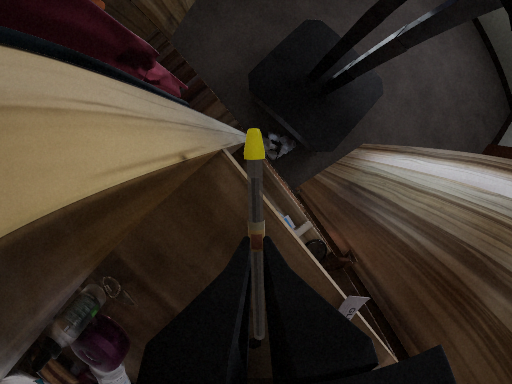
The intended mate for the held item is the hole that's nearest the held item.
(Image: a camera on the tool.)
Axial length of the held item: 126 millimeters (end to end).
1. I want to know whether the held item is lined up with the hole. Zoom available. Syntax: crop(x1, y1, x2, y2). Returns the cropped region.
crop(200, 284, 300, 384)
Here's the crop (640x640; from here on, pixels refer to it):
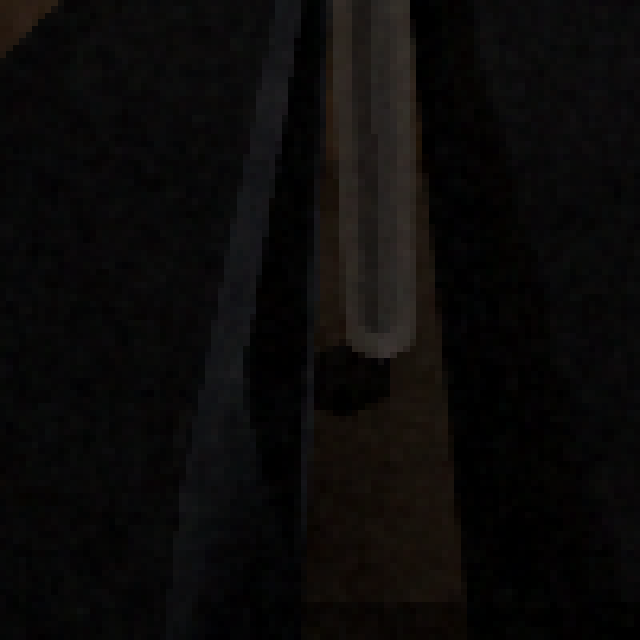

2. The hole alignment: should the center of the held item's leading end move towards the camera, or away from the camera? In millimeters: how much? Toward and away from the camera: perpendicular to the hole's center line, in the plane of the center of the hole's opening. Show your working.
Leading end at (380, 338), hole at (343, 379)
Gap along the axis ≈ 1.2 mm
Pushed straight in, it lands at (380, 344)
Its miss has a component of 32.2 px away from the camera
Scale that way ≈ 7.22 px/mm
Offset = 32.2 / 7.22 = 4.5 mm
Answer: Towards, 4.5 mm

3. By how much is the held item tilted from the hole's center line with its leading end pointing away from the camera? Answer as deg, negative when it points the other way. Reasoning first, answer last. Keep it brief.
If it were straight, the held item would be seen about 39° from end-on
It's seen about 39° from end-on
Its tail end leans 39 - 39 = 0°
Answer: 0
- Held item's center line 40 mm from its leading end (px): (372, 55)
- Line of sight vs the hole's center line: 37°
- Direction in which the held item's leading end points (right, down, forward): [0.03, 0.97, 0.24]
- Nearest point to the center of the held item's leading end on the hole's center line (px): (343, 372)
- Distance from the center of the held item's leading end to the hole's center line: 6.0 mm
